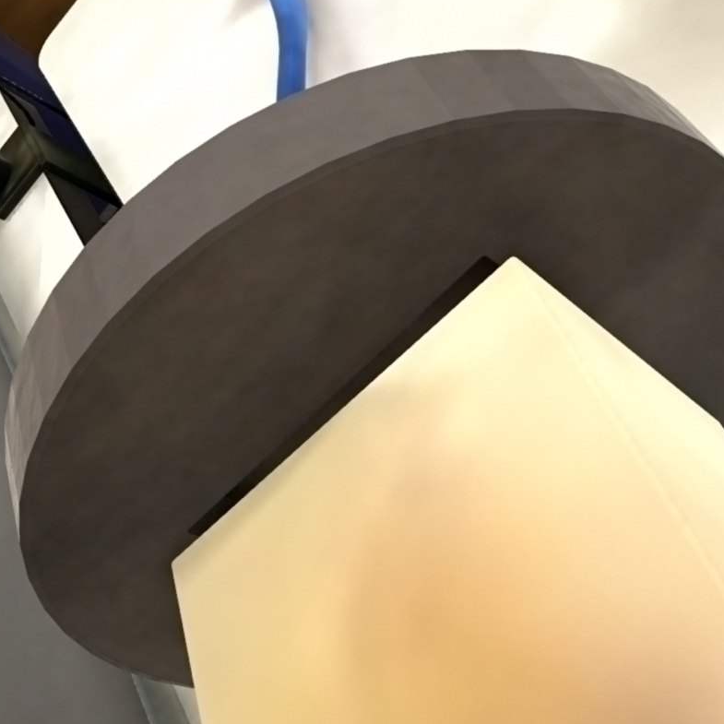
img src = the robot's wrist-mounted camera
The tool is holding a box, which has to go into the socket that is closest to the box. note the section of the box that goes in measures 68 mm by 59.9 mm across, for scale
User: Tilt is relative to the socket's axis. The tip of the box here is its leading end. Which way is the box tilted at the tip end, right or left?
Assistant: Right

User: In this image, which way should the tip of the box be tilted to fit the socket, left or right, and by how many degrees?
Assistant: Left, 3 degrees

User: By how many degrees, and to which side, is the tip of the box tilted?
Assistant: 3° to the right

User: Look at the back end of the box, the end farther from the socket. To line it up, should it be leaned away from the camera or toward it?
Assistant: Away

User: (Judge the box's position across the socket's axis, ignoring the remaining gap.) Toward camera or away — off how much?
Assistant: 18.0 mm toward the camera.

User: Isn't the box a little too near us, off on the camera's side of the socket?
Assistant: Yes
